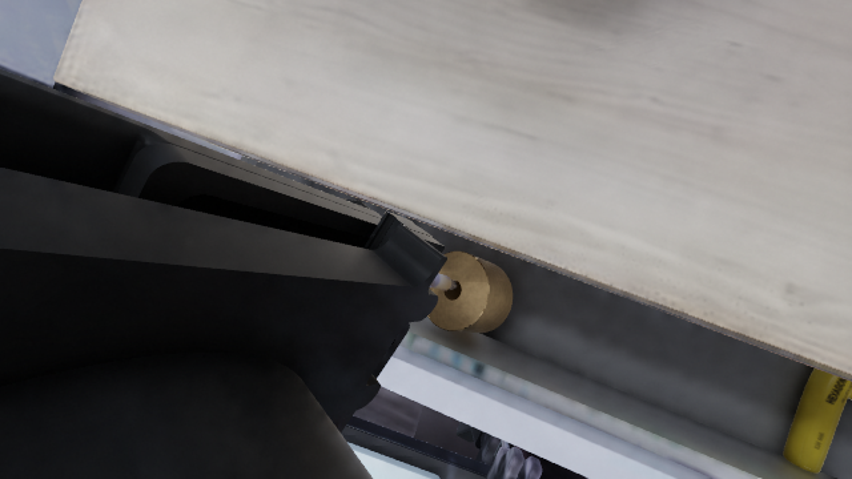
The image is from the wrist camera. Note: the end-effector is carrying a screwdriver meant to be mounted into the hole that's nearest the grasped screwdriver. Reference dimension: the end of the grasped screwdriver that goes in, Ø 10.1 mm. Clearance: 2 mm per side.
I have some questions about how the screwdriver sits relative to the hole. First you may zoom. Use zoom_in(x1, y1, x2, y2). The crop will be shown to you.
zoom_in(390, 210, 530, 350)
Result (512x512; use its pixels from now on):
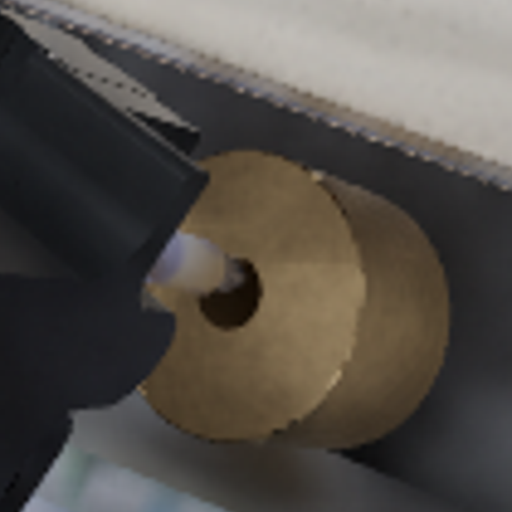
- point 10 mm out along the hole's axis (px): (200, 285)
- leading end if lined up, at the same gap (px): (228, 291)
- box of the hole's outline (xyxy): [198, 255, 261, 329]
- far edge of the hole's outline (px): (199, 284)
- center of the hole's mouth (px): (229, 292)
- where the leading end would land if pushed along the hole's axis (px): (242, 278)
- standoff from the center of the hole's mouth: 0.4 mm

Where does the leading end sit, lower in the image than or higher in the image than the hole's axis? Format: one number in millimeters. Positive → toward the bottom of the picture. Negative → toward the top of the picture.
-3.2

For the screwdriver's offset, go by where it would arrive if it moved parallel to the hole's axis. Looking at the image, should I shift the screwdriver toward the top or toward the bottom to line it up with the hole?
Shift it toward the bottom of the image.

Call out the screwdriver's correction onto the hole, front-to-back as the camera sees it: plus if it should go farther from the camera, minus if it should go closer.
+2.1 mm
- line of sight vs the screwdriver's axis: 32.1°
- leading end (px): (241, 277)
